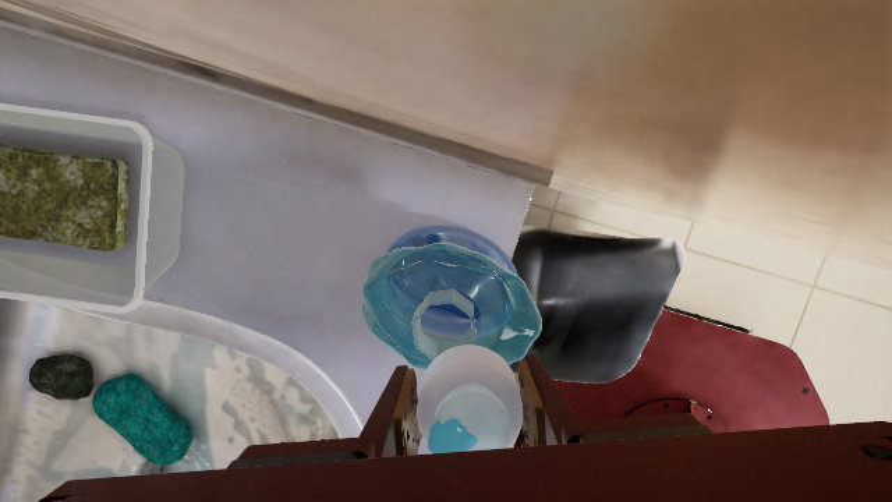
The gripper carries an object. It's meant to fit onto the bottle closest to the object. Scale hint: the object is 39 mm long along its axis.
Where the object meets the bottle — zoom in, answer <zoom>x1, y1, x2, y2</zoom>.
<zoom>330, 240, 580, 490</zoom>
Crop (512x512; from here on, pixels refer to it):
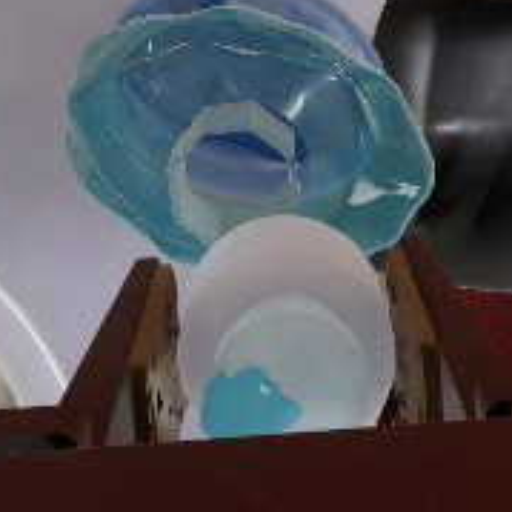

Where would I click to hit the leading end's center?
[285, 312]

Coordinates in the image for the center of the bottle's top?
[233, 188]

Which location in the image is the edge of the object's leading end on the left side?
[186, 308]

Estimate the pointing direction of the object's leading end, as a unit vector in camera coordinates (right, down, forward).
[0.03, -0.06, 1.00]

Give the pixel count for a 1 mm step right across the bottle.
5.4

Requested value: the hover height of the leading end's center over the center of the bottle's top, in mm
35

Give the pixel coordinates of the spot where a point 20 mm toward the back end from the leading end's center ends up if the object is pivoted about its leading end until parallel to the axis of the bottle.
[286, 366]

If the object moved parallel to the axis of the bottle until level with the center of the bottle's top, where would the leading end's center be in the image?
[282, 241]

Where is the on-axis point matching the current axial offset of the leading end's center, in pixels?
[226, 249]

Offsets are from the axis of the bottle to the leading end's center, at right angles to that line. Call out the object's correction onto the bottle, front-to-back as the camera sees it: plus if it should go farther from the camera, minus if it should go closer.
-10 mm

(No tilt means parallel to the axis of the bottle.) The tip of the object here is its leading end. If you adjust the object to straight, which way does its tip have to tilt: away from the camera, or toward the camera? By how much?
Toward the camera, 4.4 degrees

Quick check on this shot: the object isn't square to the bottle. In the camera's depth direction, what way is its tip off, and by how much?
Away from the camera, 4.4°

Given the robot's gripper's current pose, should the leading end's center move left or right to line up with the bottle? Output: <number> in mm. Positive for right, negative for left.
-10

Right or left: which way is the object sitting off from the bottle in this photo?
right
